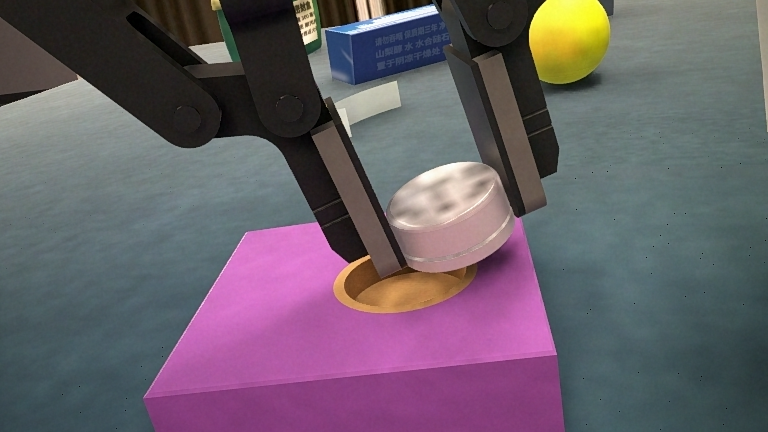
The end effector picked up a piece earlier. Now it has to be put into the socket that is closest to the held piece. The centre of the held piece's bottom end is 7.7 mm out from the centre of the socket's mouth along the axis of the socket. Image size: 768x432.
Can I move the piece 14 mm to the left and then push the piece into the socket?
Not yet. Tilt the piece's tail end 11° to the right and 7° away from the viewer, pivoting on its leading end. Then make that move, and guide it straight in.
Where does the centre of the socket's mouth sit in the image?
(404, 274)
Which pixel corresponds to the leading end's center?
(457, 235)
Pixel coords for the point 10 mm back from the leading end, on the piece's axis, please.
(443, 199)
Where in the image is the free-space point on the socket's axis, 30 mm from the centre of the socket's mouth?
(381, 154)
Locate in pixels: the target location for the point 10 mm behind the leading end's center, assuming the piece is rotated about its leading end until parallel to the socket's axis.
(451, 195)
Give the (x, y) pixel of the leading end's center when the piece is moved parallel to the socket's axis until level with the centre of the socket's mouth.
(461, 264)
